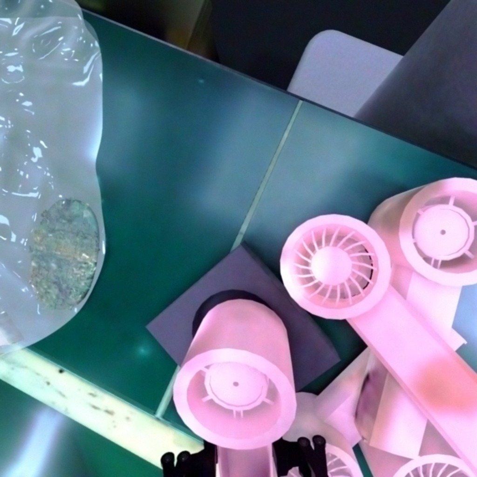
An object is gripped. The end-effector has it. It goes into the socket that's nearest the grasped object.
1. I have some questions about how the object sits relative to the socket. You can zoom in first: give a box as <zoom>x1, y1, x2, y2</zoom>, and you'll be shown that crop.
<zoom>160, 240, 330, 410</zoom>
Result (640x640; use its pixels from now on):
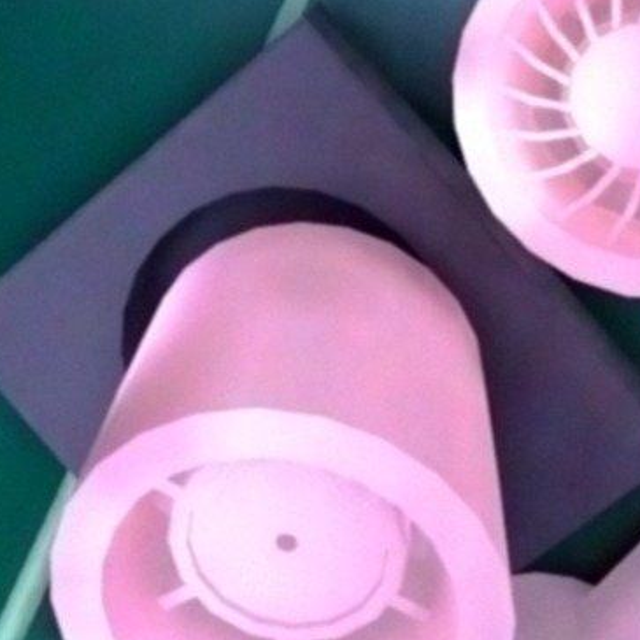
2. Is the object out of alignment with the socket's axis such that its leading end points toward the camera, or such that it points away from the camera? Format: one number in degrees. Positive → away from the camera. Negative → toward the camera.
-10
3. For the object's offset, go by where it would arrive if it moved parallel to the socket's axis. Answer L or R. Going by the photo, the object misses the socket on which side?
R
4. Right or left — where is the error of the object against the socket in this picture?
Right
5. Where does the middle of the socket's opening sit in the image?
(284, 351)
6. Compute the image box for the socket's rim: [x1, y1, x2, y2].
[121, 185, 455, 512]
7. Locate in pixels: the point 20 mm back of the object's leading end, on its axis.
(300, 455)
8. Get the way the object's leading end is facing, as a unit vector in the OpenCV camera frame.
[0.12, -0.25, 0.96]
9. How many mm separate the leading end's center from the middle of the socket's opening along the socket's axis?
8.4 mm
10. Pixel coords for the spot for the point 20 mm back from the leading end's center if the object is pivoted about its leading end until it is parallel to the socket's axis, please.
(300, 436)
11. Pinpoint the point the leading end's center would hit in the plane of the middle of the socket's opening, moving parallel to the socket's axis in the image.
(316, 353)
